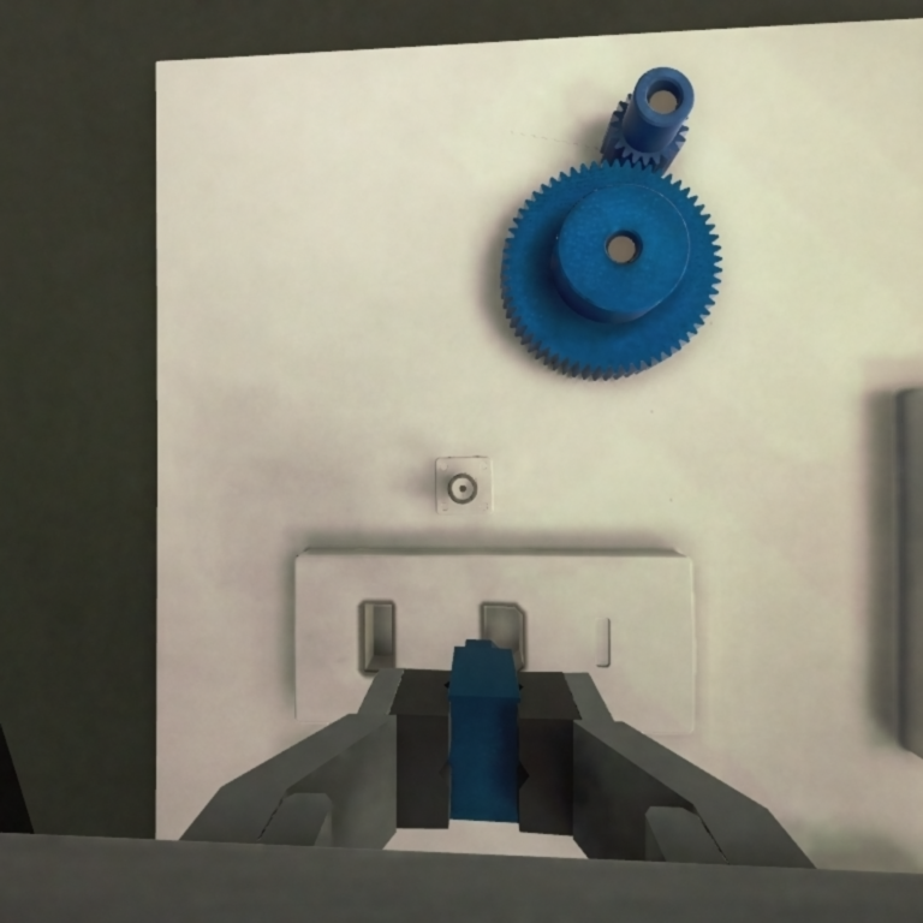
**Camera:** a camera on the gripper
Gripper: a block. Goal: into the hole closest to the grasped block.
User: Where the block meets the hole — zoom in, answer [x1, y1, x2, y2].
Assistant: [320, 540, 610, 830]
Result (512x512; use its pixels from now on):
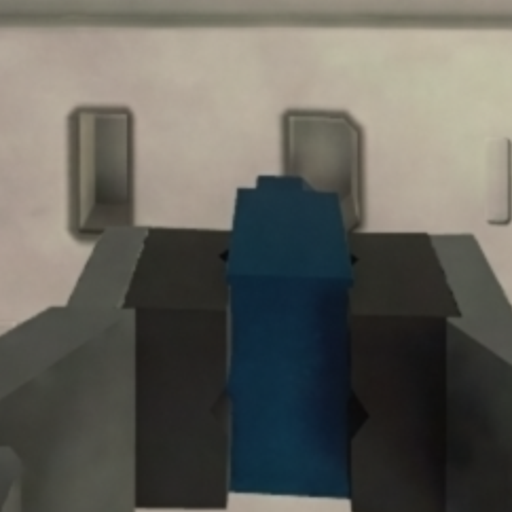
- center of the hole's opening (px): (324, 177)
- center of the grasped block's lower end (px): (286, 239)
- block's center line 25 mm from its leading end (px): (290, 382)
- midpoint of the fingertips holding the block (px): (287, 286)
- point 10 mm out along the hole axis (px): (327, 206)
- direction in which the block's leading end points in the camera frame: [0.04, -0.02, 1.00]
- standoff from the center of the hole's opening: 26 mm
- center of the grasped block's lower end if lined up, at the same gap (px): (335, 266)
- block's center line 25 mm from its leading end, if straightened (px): (287, 375)
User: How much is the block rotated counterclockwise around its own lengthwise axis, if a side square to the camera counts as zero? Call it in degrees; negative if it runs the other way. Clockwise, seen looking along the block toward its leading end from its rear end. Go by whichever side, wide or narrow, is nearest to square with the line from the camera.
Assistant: -1
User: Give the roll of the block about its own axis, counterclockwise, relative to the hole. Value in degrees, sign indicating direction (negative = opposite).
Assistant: -1
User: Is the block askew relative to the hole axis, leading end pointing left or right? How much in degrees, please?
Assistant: 0°
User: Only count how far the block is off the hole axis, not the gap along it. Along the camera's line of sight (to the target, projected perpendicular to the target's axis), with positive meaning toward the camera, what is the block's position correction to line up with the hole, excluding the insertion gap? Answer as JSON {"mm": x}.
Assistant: {"mm": -4}
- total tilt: 2°
